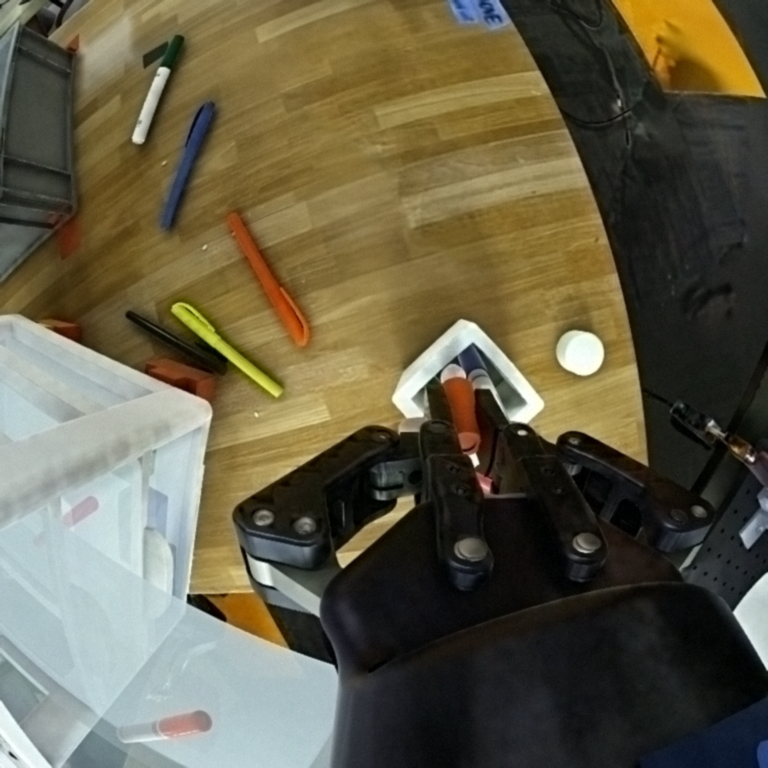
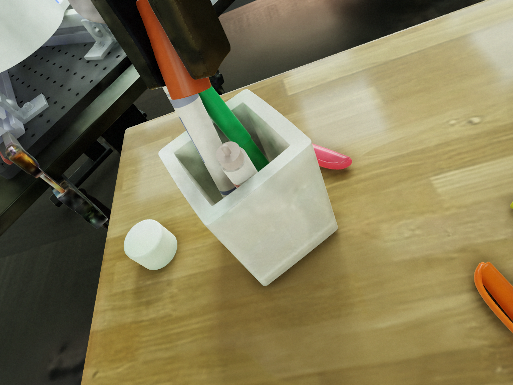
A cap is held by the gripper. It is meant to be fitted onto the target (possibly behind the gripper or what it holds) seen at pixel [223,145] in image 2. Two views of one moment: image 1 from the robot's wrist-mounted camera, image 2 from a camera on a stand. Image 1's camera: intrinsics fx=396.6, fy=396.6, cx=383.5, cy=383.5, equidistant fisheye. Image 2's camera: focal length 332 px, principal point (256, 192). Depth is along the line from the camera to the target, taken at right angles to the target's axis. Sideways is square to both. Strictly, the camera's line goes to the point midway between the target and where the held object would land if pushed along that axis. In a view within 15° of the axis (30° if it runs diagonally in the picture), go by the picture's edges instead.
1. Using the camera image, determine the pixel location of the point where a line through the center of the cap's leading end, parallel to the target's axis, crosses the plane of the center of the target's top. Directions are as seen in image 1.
(452, 378)
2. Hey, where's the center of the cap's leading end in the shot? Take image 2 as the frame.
(191, 92)
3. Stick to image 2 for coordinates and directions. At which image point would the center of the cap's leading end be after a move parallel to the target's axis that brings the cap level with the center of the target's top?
(224, 146)
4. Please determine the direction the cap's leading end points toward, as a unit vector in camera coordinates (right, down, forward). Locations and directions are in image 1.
[0.03, -0.62, 0.78]
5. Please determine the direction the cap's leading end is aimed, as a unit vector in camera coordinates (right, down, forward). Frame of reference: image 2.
[0.27, 0.86, 0.44]
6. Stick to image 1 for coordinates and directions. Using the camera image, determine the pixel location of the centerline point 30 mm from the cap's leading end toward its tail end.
(464, 439)
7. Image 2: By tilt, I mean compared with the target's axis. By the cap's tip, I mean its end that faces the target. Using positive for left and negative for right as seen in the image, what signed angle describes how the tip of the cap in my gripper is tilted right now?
12°
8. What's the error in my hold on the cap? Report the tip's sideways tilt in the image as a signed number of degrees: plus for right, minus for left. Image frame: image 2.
-12°
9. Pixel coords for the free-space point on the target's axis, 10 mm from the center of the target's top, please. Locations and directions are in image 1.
(454, 382)
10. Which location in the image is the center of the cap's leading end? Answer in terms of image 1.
(456, 390)
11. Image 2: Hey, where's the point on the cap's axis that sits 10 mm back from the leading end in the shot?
(181, 65)
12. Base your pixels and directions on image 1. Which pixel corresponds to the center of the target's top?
(453, 379)
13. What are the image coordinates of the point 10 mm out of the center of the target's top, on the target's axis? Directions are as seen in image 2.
(214, 131)
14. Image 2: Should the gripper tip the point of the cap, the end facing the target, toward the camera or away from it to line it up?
Away from it
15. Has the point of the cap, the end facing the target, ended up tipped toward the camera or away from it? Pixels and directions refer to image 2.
Toward the camera
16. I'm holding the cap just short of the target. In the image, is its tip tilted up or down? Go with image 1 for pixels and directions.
Up
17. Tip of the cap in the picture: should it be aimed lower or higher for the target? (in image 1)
lower
